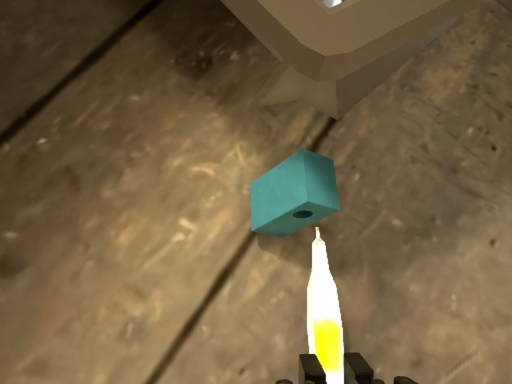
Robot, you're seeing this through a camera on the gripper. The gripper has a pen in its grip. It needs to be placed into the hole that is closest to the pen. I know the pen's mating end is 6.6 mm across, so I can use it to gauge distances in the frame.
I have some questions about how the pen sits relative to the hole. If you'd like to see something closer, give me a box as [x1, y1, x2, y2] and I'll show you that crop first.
[250, 180, 350, 280]
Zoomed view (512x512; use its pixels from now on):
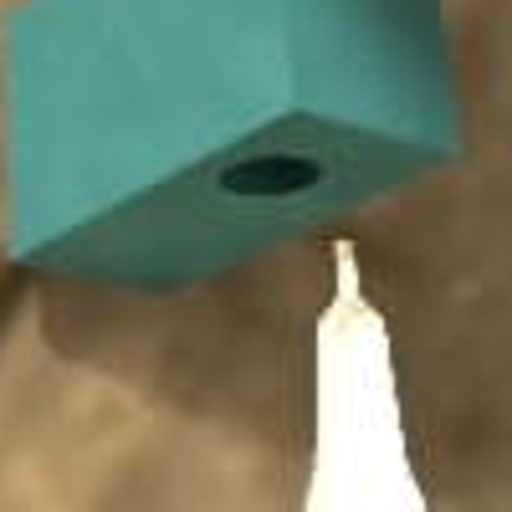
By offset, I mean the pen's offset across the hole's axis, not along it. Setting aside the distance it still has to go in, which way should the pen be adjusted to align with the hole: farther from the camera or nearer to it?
Nearer
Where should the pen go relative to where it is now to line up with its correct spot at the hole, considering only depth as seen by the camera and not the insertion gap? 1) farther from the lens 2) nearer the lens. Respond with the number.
2
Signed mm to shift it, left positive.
6.4 mm
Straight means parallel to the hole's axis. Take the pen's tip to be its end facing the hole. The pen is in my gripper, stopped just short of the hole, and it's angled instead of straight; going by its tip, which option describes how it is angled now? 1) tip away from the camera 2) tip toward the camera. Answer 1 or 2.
2
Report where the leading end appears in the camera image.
[344, 242]
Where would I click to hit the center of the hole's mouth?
[270, 176]
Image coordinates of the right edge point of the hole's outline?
[322, 172]
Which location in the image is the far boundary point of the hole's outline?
[272, 195]
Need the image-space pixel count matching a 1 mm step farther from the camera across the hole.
4.1
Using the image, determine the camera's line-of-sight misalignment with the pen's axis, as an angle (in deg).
75
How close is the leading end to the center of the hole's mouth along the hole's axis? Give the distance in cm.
0.56 cm
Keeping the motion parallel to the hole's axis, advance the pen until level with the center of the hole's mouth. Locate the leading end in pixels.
[338, 187]
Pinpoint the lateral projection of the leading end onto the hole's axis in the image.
[274, 232]
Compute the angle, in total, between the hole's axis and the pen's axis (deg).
6
